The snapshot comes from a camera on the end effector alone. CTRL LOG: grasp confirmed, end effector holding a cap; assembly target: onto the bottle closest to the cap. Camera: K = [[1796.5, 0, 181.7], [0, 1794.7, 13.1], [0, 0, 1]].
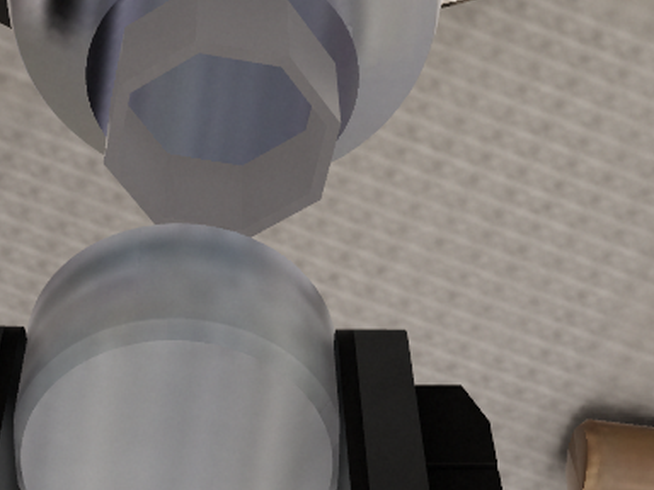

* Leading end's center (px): (181,352)
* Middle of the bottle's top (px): (220,143)
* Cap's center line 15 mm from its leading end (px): (176,453)
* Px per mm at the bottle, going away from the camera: 7.8
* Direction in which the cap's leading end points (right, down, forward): [0.03, -0.47, 0.88]
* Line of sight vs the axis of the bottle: 33°
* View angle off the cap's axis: 39°
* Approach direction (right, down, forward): [0.03, -0.48, 0.88]
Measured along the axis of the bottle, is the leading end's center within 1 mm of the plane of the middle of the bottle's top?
No
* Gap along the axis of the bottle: 21 mm
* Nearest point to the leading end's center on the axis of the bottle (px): (217,259)
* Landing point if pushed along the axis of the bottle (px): (187,231)
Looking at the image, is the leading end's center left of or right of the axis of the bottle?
Left
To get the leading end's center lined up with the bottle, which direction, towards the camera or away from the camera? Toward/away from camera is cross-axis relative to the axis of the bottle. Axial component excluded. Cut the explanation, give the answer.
Towards
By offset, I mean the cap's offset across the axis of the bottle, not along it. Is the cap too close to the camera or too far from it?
Too far
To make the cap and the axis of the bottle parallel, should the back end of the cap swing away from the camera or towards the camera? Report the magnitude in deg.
Away, 1°
